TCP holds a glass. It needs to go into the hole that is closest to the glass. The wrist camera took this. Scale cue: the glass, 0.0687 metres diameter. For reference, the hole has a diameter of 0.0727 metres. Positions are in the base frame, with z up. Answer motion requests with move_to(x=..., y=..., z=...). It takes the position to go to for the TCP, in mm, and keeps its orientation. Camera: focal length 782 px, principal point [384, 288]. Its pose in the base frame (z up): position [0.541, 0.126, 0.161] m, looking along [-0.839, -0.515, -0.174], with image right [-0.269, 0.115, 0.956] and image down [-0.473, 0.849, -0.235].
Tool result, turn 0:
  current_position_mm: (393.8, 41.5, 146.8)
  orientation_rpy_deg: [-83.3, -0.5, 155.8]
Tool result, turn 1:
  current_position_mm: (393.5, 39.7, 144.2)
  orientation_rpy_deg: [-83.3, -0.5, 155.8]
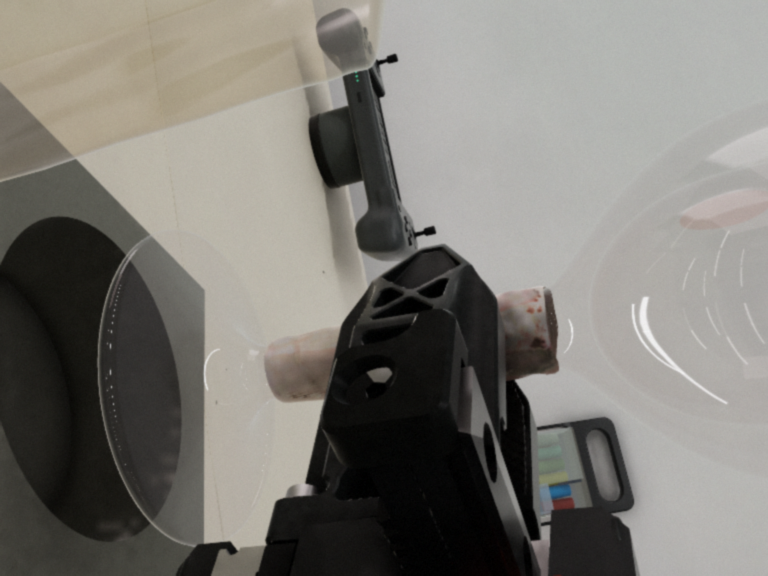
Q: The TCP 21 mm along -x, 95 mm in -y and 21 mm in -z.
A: move_to(x=372.5, y=-55.3, z=123.2)

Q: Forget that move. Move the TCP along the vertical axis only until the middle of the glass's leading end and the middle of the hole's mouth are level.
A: move_to(x=393.5, y=39.7, z=123.0)

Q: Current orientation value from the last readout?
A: [-83.3, -0.5, 155.8]
